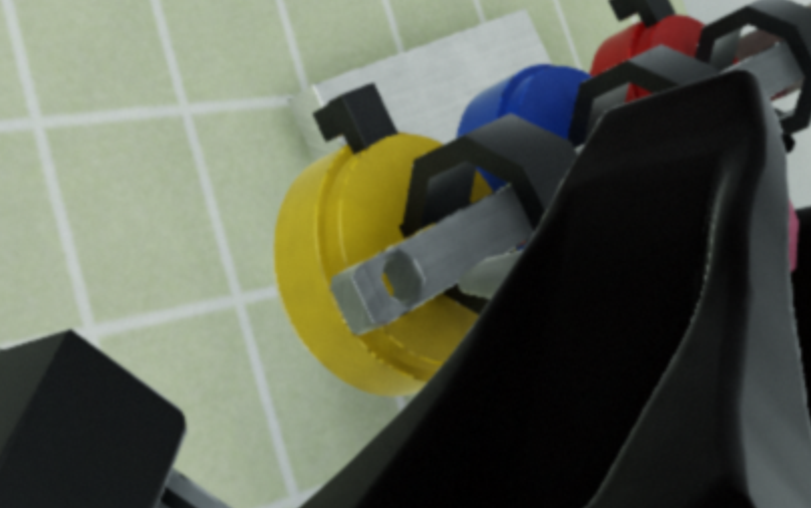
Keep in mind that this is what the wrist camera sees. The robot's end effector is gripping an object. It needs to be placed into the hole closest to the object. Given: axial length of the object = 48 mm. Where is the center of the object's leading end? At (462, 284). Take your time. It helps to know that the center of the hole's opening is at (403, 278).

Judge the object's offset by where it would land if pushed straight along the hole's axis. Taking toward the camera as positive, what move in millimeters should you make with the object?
1.1 mm
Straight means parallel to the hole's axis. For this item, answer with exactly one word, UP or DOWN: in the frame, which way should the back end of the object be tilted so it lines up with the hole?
UP
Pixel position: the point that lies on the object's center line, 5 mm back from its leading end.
(488, 278)
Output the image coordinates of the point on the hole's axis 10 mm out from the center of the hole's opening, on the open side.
(450, 258)
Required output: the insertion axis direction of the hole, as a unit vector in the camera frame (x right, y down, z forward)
[-0.66, 0.37, 0.65]
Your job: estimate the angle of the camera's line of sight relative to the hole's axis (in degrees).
44
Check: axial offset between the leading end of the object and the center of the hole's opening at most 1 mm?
no
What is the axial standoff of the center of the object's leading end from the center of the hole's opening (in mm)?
9.1
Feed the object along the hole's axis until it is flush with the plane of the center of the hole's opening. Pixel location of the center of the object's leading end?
(418, 301)
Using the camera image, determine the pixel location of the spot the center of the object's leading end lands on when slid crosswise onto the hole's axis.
(446, 260)
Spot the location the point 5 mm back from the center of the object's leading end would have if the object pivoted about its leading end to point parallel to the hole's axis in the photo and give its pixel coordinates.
(487, 274)
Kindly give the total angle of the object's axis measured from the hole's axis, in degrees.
6
